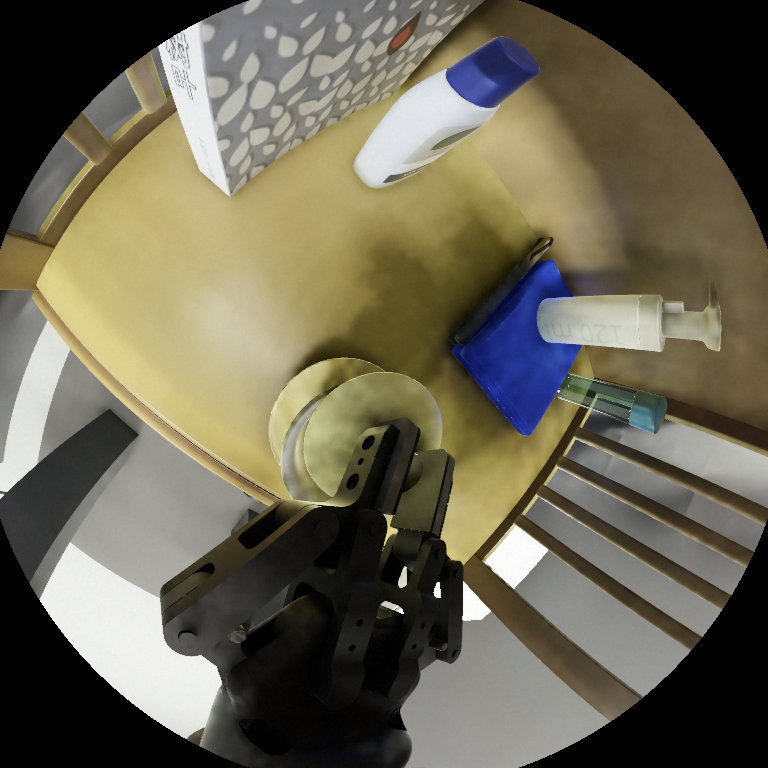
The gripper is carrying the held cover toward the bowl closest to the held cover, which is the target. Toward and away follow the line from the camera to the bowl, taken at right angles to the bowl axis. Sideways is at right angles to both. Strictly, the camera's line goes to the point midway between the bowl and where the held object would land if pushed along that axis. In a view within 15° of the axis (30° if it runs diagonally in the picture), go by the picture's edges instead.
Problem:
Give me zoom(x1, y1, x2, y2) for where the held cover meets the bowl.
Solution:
zoom(230, 240, 560, 570)
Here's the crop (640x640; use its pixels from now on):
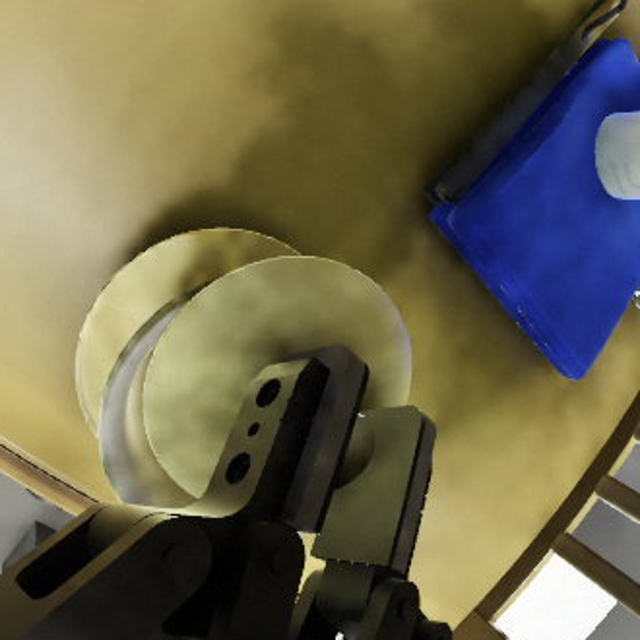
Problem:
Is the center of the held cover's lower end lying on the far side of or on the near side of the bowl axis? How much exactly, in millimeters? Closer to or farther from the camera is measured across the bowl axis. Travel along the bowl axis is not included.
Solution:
7 mm to the near side
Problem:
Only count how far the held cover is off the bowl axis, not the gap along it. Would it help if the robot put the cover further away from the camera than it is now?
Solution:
Yes
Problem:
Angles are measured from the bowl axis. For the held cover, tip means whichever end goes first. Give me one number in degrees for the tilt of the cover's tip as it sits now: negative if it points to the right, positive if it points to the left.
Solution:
-2.1°
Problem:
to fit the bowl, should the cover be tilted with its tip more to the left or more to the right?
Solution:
left
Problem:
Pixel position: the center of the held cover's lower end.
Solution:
(286, 396)
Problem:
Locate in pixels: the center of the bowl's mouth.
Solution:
(260, 426)
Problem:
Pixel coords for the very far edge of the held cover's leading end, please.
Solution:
(350, 477)
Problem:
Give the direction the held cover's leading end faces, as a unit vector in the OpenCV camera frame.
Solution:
[-0.36, -0.25, 0.90]
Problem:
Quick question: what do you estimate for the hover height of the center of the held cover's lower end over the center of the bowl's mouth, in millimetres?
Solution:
7
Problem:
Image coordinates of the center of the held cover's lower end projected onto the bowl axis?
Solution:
(268, 437)
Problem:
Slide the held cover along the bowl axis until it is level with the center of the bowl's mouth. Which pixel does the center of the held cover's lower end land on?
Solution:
(277, 386)
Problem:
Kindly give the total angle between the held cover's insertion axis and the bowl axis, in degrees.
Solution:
2.2
